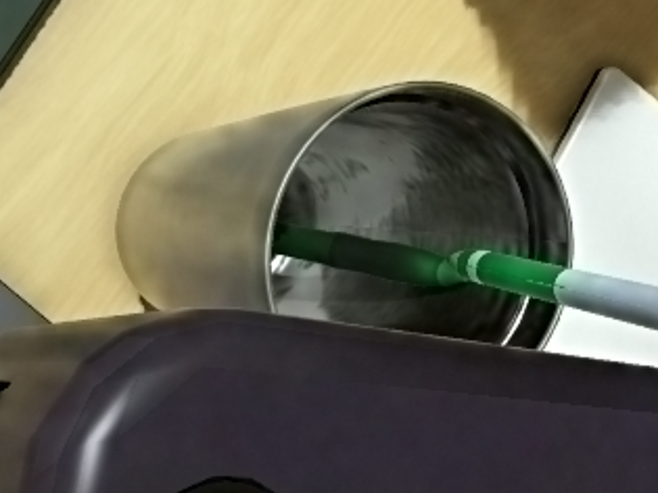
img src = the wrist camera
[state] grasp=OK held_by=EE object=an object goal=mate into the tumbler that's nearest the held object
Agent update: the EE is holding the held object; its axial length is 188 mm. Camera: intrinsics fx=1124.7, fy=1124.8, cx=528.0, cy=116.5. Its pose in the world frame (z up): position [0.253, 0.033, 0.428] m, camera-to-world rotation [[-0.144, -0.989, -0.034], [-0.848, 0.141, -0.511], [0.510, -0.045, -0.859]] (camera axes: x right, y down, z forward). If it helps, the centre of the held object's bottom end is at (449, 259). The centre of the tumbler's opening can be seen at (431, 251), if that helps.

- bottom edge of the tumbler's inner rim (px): (406, 419)
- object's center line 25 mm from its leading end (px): (496, 270)
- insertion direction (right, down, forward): [-0.51, 0.04, 0.86]
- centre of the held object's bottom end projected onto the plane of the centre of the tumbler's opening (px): (445, 258)
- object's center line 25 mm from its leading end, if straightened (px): (502, 266)
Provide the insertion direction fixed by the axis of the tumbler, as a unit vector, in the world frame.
[0.00, 0.00, -1.00]
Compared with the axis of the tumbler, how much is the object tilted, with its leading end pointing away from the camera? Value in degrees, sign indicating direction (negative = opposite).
3
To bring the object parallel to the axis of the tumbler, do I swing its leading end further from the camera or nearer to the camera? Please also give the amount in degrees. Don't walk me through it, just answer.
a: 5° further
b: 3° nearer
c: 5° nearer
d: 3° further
b
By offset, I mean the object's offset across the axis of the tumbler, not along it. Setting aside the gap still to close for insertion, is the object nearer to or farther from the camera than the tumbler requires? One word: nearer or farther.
farther
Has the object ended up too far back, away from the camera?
Yes
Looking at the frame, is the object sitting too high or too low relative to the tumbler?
Too low
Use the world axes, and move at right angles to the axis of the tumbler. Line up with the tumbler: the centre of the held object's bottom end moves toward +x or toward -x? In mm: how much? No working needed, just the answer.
2 mm +x
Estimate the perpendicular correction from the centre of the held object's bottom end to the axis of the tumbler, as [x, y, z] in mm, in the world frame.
[2.2, 3.4, 0.0]
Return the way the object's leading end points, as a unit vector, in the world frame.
[0.02, -0.05, -1.00]
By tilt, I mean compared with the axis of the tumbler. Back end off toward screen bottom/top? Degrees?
Toward screen bottom, 2°
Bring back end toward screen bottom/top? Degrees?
Toward screen top, 2°
